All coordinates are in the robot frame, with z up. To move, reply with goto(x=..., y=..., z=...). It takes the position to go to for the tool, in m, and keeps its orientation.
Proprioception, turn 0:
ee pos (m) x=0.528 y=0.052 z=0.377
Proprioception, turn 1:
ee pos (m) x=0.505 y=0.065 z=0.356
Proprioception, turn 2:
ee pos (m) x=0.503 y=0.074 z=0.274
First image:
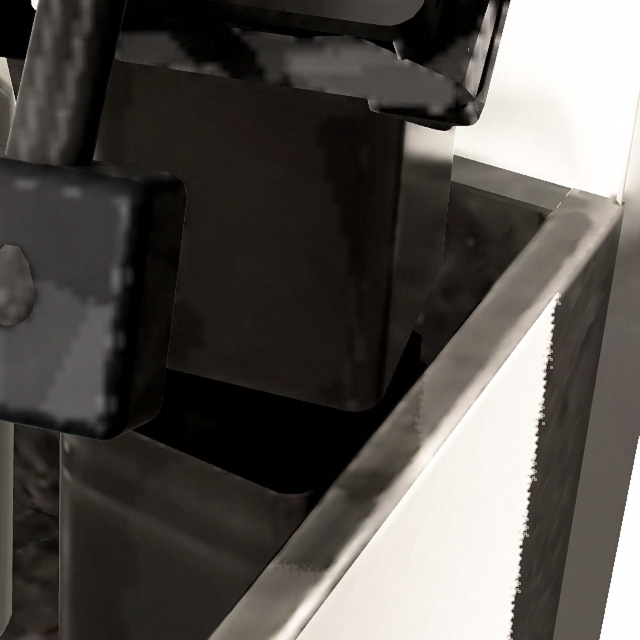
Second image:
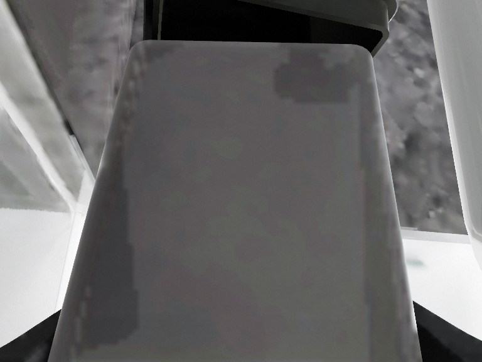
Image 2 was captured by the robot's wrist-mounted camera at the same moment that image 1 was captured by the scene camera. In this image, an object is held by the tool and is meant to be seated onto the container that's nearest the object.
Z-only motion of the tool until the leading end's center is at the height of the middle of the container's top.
goto(x=0.503, y=0.074, z=0.269)

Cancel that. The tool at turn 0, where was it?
x=0.528 y=0.052 z=0.377
